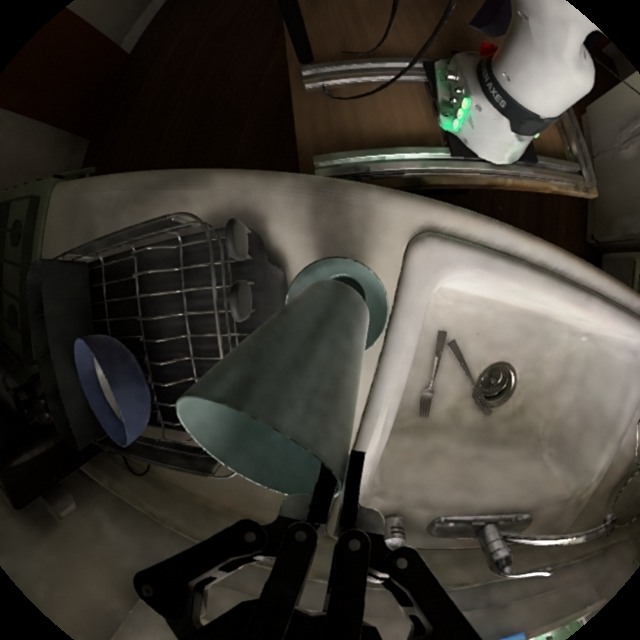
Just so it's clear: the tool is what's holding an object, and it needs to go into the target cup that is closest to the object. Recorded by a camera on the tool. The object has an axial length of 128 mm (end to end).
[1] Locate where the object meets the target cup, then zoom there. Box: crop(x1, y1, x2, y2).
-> crop(80, 100, 440, 460)
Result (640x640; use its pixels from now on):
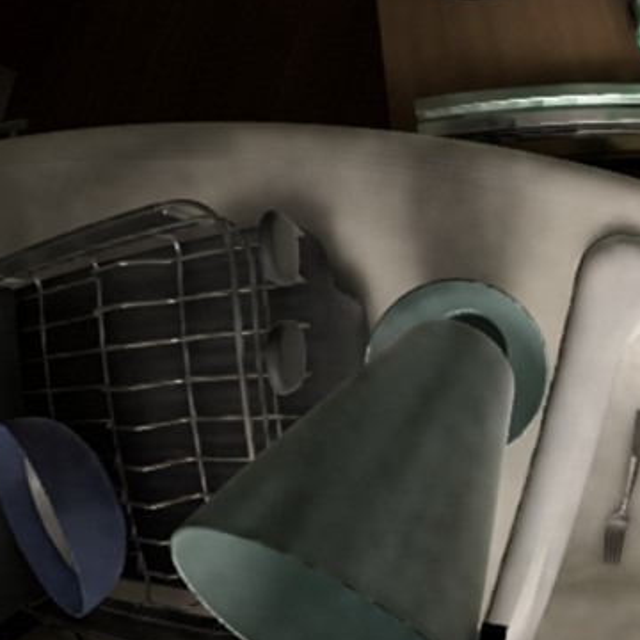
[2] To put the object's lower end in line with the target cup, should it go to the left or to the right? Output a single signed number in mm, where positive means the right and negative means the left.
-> 0.8
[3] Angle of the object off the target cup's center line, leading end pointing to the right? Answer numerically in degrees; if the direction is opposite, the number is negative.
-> 13
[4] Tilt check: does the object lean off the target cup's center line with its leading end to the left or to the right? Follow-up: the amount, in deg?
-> right, 13°
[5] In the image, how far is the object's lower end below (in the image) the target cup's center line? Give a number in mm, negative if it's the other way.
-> -1.0
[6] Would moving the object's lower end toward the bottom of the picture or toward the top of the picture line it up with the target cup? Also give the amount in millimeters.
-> down, 1.0 mm
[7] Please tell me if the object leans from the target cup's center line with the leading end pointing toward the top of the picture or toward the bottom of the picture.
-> up
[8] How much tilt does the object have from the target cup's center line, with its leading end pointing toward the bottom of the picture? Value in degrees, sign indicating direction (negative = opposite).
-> -26
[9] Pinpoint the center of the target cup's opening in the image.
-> (455, 372)
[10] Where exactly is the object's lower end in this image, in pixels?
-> (450, 375)
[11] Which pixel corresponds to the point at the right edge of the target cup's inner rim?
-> (546, 374)
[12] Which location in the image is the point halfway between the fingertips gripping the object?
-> (470, 636)
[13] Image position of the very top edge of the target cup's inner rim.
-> (455, 281)
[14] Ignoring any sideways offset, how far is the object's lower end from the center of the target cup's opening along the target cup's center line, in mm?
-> Hard to tell when looking along the axis: probably 16 to 41 mm. A look from the side would help.
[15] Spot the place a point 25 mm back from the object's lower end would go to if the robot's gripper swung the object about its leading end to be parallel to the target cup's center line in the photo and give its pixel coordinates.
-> (444, 382)
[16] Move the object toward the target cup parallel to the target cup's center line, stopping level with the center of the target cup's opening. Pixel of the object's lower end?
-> (454, 370)
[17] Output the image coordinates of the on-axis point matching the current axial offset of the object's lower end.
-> (452, 377)
